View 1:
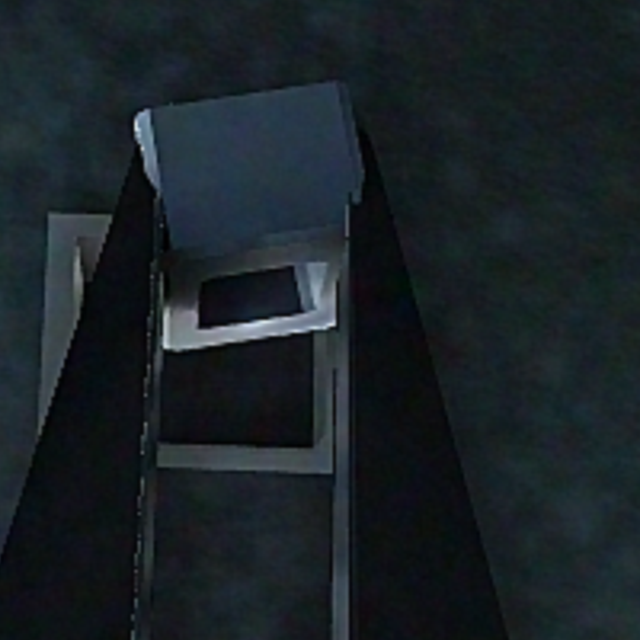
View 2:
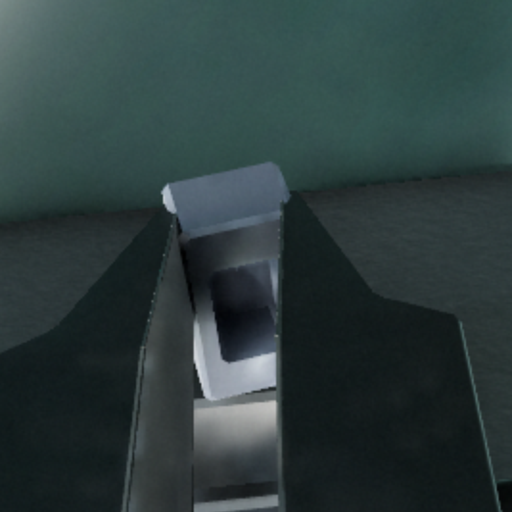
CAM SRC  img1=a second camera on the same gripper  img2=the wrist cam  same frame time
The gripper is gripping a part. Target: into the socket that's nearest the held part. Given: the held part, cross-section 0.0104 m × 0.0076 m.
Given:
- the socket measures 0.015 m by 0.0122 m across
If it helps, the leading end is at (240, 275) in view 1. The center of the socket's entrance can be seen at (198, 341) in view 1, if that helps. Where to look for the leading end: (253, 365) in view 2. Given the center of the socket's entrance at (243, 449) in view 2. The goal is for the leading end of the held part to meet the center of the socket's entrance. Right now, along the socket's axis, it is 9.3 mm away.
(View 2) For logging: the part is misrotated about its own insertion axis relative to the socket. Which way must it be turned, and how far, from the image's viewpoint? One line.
clockwise 11 degrees

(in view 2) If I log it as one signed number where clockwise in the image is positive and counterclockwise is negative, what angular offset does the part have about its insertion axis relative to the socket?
-11°

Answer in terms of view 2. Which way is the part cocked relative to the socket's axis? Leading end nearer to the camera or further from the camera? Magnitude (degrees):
nearer, 1 degree

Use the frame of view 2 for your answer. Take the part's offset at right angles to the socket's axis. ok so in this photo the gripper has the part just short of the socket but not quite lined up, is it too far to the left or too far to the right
too far to the right

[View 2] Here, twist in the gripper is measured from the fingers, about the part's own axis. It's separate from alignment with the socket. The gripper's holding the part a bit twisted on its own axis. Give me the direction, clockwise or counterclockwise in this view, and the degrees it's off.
Counterclockwise, 11°

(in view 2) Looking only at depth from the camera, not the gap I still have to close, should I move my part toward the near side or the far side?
Toward the near side.

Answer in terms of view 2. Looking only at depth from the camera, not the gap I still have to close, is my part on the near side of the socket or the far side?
It's on the far side.
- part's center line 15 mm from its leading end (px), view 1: (251, 196)
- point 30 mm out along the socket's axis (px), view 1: (208, 205)
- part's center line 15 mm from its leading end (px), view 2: (234, 239)
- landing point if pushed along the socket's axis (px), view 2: (264, 433)
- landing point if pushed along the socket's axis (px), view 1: (235, 312)

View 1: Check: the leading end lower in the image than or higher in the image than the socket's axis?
higher

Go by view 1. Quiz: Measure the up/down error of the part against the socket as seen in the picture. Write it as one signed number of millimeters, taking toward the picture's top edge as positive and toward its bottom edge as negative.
+1.7 mm
